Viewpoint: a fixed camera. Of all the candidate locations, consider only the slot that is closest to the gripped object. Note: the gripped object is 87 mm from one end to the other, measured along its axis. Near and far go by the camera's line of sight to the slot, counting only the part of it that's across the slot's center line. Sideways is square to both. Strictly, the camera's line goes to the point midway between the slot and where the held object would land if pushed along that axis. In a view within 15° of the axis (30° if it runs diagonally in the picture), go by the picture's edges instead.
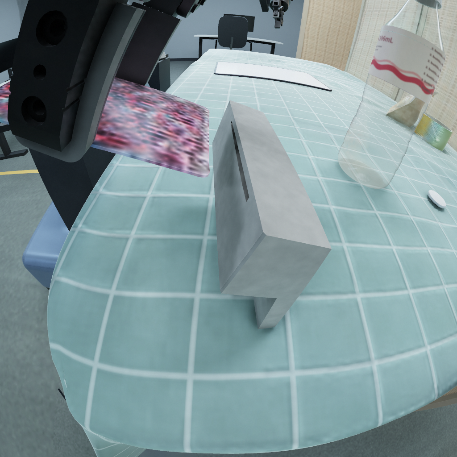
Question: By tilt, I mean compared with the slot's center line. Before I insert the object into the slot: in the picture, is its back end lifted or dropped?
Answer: Lifted
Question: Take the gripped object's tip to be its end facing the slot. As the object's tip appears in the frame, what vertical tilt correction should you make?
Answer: Tip tilted up
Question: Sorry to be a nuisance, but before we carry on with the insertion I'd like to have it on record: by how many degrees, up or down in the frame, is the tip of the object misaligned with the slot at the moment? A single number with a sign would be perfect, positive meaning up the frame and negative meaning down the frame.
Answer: -5.1°
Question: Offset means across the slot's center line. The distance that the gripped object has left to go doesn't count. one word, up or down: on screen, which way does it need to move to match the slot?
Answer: down
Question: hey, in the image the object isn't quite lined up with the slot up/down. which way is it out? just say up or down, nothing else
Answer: up
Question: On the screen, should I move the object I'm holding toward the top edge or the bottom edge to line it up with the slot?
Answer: bottom
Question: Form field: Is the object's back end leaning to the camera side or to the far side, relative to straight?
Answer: The back end leans 2.0° to the camera side.
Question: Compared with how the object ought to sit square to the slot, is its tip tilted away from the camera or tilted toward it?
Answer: Away from the camera
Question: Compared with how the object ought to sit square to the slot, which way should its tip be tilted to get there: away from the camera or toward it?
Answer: Toward it
